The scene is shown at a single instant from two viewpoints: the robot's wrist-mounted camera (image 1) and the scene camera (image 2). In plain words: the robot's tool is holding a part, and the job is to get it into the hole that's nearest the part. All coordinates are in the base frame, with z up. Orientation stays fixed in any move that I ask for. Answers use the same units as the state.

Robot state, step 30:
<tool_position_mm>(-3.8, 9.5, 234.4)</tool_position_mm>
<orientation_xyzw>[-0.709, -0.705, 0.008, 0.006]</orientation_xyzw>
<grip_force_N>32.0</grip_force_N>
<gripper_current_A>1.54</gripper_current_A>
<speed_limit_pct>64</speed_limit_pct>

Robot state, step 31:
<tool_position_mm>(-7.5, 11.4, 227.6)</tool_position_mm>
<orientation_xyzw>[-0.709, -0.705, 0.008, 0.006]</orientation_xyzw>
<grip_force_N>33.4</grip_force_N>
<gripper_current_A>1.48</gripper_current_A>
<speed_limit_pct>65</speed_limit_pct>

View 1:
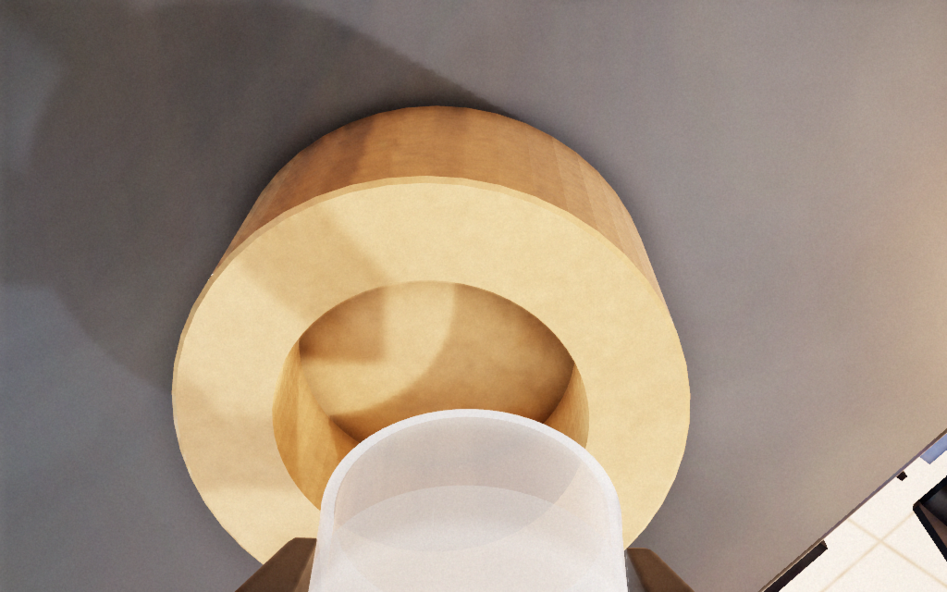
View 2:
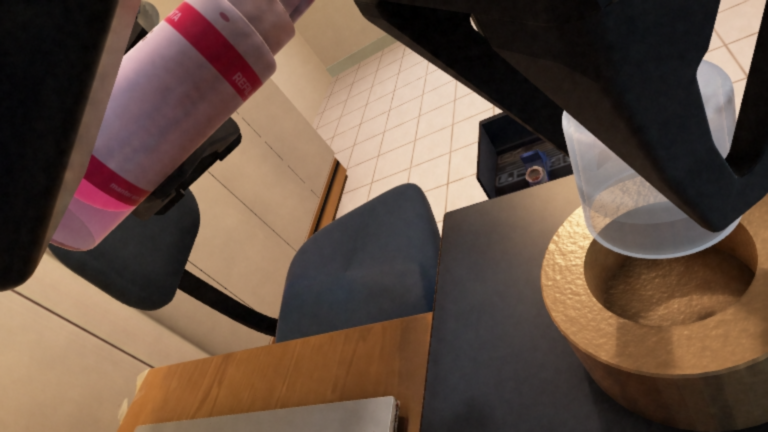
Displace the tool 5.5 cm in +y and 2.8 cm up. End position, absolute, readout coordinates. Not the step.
(-7.5, 66.4, 255.6)
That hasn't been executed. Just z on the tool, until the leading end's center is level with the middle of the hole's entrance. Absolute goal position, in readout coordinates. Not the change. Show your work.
Now at (-7.5, 11.4, 227.6)
Move by (0.0, 0.0, -10.0)
x: -7.5 + 0.0 = -7.5
y: 11.4 + 0.0 = 11.4
z: 227.6 - 10.0 = 217.6
So: (-7.5, 11.4, 217.6)
